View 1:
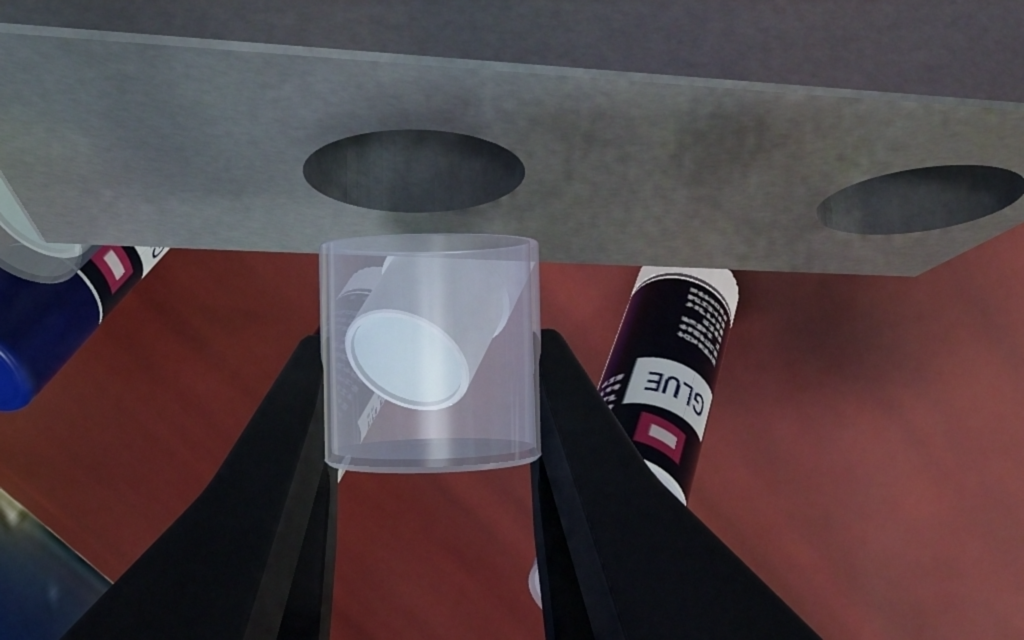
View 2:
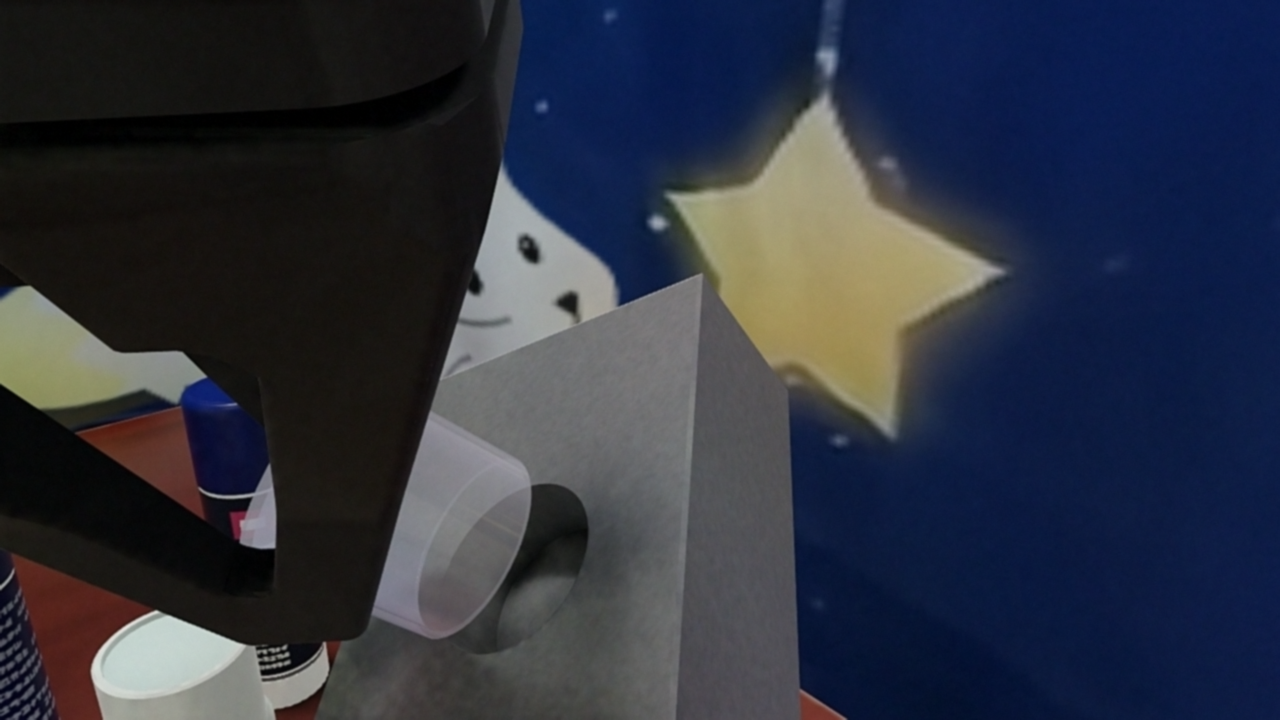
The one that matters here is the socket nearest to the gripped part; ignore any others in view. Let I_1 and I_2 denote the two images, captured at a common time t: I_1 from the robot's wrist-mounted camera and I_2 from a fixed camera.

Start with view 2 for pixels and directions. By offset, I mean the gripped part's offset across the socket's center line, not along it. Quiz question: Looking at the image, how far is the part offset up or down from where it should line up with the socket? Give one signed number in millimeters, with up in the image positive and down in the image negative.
-1 mm
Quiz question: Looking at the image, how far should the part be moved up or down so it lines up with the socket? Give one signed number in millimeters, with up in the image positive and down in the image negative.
+1 mm
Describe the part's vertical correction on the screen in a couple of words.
Move it up
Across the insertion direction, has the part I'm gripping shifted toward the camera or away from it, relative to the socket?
It has shifted toward the camera.
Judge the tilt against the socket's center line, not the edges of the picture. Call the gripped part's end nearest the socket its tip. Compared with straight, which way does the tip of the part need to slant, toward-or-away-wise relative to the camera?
Away from the camera
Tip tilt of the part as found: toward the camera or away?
As found, the tip is tilted 9° toward the camera.
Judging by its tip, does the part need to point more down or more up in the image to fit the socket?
down
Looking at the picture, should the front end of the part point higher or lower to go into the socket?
lower
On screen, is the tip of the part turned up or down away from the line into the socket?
up
